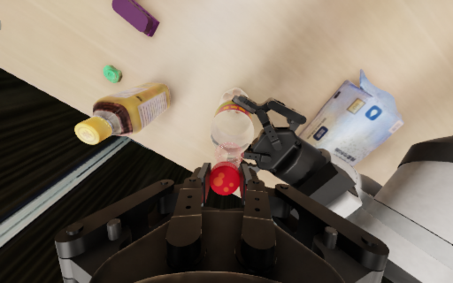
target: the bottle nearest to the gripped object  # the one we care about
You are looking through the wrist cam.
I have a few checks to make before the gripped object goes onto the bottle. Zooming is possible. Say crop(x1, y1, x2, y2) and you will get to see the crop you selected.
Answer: crop(180, 120, 280, 220)
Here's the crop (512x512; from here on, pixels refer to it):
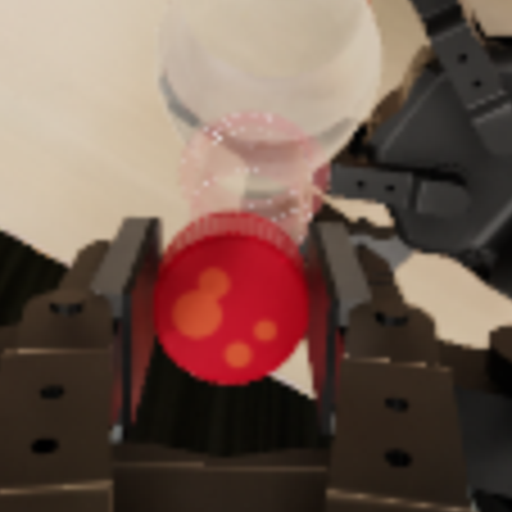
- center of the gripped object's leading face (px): (232, 281)
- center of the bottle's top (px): (249, 219)
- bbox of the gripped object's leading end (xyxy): [158, 210, 305, 351]
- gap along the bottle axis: 8.8 mm
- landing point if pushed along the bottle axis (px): (235, 252)

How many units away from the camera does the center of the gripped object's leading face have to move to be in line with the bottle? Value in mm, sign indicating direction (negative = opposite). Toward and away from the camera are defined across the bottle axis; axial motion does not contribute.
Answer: -9.0

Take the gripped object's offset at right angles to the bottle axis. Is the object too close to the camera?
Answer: No.

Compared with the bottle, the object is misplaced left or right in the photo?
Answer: Left

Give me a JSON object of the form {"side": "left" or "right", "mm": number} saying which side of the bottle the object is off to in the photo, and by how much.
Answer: {"side": "left", "mm": 2.3}

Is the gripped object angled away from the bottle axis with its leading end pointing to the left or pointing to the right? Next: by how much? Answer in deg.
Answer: 2° left

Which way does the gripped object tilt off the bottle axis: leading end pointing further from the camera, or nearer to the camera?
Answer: further

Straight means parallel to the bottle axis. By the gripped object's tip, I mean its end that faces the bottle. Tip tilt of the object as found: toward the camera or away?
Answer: As found, the tip is tilted 22° away from the camera.
